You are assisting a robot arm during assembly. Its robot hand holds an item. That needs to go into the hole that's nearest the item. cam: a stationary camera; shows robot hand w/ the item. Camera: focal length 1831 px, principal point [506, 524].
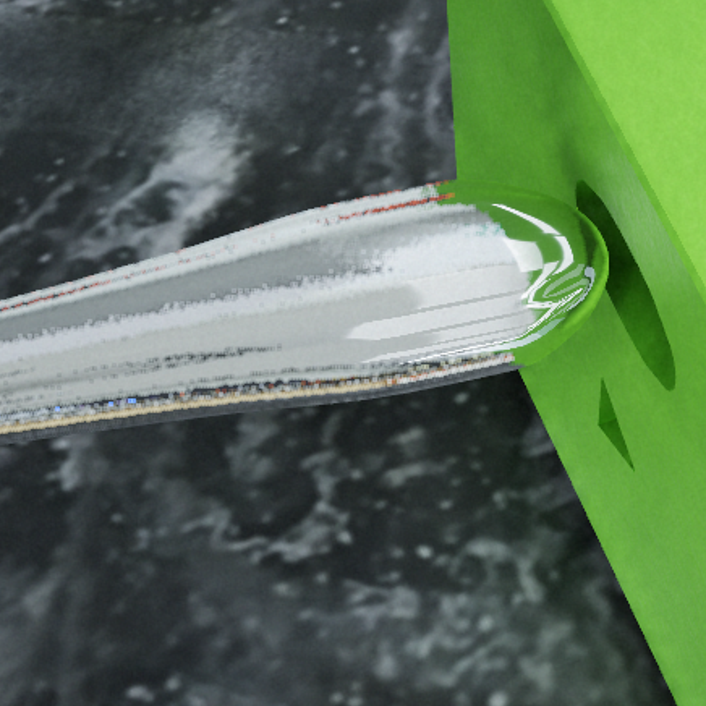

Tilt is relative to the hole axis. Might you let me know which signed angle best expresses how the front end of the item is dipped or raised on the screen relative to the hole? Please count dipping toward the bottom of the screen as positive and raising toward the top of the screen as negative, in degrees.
+5.8°
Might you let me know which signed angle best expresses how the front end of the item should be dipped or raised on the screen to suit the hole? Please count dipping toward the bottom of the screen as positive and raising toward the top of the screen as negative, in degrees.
-5.8°
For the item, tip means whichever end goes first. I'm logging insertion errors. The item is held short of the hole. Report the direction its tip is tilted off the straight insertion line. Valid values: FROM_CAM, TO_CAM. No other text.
FROM_CAM
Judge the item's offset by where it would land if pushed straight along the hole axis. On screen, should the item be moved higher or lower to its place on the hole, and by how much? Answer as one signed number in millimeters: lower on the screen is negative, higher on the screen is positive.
-4 mm
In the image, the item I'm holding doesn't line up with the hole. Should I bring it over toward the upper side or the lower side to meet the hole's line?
lower
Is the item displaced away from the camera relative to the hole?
Yes
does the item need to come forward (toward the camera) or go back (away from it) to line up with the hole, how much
forward, 2 mm
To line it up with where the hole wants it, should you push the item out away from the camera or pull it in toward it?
Pull in
